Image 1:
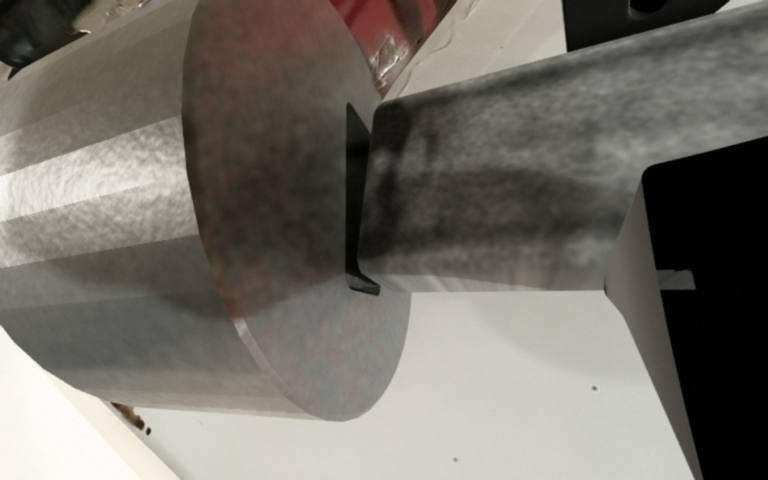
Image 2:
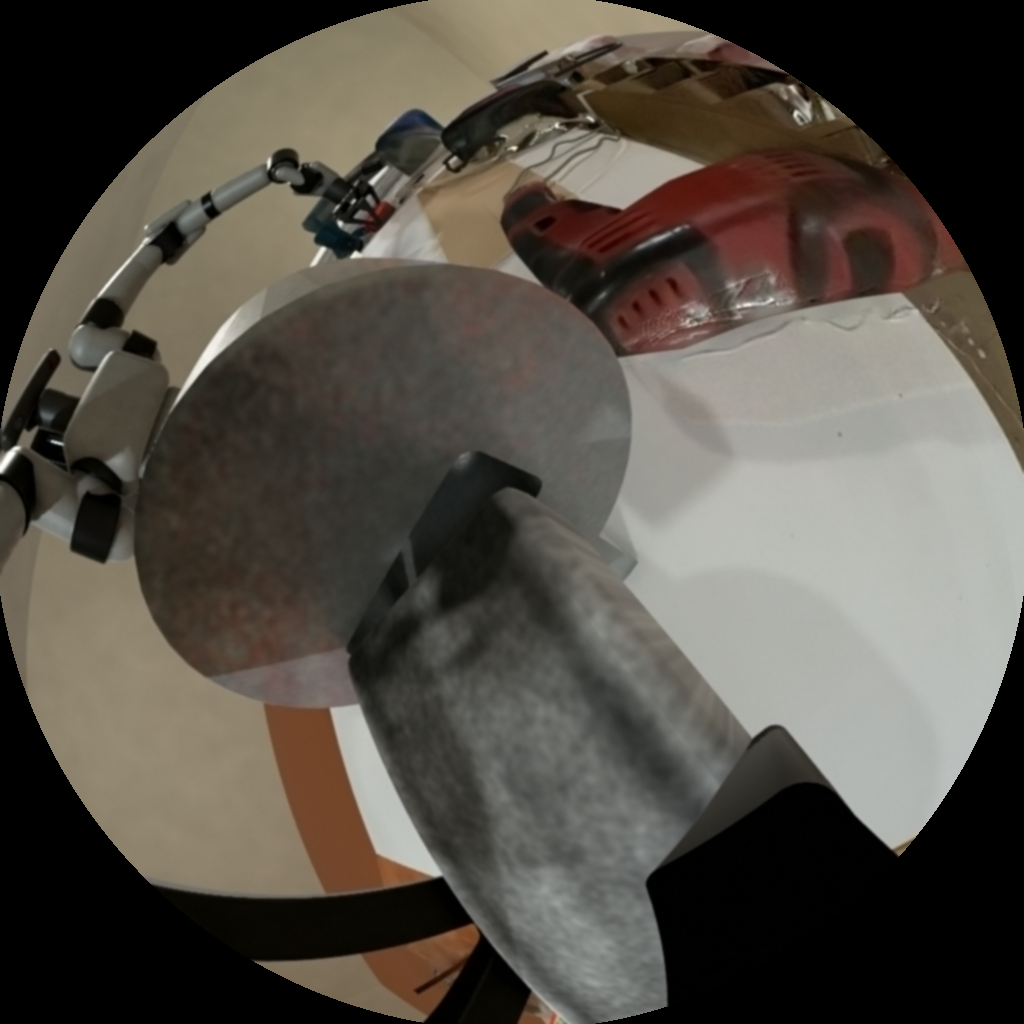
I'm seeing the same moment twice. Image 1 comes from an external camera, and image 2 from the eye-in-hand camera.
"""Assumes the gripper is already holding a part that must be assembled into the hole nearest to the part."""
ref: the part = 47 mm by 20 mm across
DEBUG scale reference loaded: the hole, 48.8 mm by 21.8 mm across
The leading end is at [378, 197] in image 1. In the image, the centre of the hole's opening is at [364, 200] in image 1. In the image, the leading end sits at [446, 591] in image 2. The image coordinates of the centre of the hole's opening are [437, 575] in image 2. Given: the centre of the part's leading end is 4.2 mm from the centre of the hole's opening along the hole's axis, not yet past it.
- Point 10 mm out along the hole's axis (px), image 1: [400, 194]
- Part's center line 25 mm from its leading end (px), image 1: [478, 183]
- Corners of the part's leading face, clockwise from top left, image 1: [371, 103], [396, 149], [385, 291], [351, 270]
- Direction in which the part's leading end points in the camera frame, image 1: [-0.92, 0.08, 0.38]
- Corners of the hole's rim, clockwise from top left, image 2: [465, 444], [547, 481], [424, 648], [341, 655]
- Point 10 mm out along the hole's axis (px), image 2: [464, 615]
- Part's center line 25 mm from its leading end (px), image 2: [517, 716]
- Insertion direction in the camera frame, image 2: [-0.56, -0.60, 0.57]
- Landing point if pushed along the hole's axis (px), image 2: [435, 574]
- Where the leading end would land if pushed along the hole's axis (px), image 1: [363, 199]
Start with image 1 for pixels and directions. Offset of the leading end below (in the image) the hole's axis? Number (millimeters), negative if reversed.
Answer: -0.2
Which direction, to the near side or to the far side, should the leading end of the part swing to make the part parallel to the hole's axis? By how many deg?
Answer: 4° to the near side
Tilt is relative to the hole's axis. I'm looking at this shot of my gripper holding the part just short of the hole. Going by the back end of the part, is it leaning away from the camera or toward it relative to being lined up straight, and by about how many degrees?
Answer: Toward the camera, 4°
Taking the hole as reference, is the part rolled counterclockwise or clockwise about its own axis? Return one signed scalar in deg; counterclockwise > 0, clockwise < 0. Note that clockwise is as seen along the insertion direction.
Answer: -7
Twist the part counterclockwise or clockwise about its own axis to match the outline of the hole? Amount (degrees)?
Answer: 7° counterclockwise
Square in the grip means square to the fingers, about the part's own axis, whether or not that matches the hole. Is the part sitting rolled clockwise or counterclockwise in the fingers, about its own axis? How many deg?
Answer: 7° clockwise
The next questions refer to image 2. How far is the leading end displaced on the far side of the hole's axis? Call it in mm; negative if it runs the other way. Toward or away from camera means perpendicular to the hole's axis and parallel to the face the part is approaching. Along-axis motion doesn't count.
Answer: -0.4
